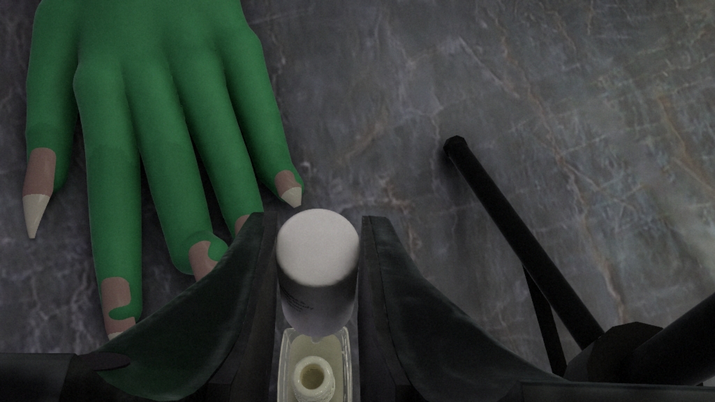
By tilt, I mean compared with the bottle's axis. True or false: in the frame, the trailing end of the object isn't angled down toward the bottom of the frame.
True

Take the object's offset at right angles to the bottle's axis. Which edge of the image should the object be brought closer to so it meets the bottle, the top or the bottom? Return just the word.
bottom

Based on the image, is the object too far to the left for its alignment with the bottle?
No
